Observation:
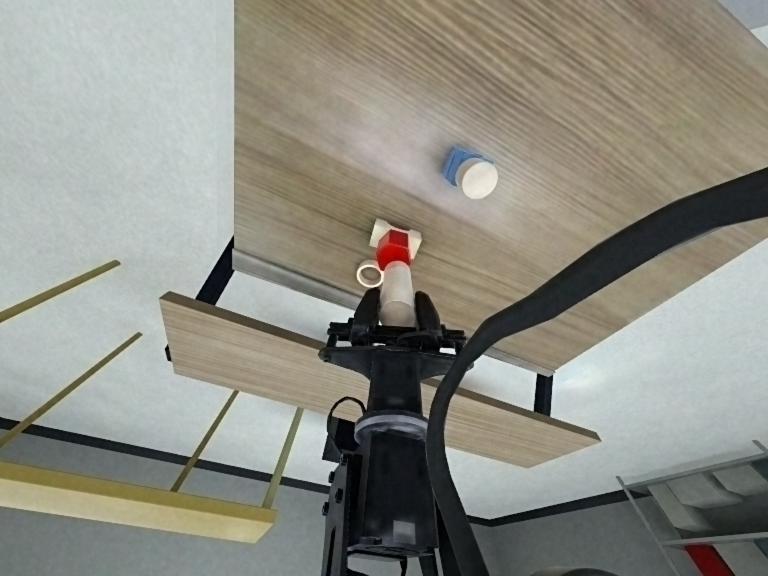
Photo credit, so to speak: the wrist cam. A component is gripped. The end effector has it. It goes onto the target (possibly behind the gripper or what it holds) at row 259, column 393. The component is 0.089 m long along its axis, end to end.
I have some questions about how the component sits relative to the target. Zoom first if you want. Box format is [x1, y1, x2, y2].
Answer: [280, 210, 450, 380]
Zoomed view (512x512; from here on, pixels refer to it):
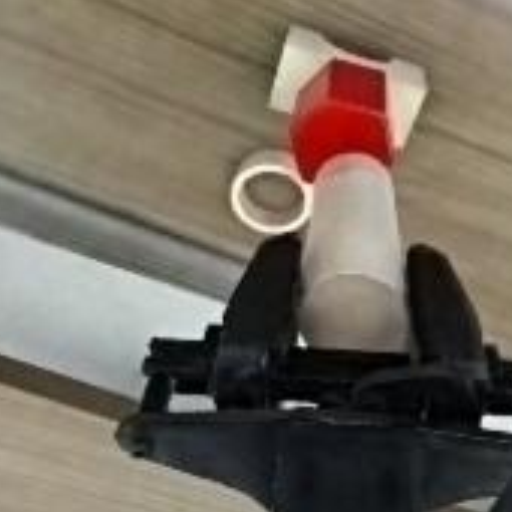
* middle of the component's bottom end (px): [353, 188]
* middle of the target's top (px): [341, 149]
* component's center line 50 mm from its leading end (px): [350, 250]
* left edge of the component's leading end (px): [314, 186]
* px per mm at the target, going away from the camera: 2.4
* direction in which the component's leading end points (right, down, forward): [0.07, -0.45, 0.89]
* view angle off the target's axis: 28.4°
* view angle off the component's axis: 22.9°
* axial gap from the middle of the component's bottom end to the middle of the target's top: 4.8 mm
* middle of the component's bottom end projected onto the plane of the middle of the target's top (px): [353, 181]
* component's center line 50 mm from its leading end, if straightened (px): [350, 270]
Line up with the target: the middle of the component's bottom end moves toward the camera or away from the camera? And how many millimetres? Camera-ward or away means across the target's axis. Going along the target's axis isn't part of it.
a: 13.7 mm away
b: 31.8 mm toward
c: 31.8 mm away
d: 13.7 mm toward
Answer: d
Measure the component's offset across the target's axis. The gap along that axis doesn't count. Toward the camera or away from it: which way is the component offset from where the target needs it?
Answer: Away
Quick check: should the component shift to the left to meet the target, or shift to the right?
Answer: It should shift to the left.
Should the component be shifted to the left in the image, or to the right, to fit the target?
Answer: It should be shifted to the left.
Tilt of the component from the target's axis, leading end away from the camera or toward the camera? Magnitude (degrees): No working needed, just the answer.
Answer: away, 8.6°
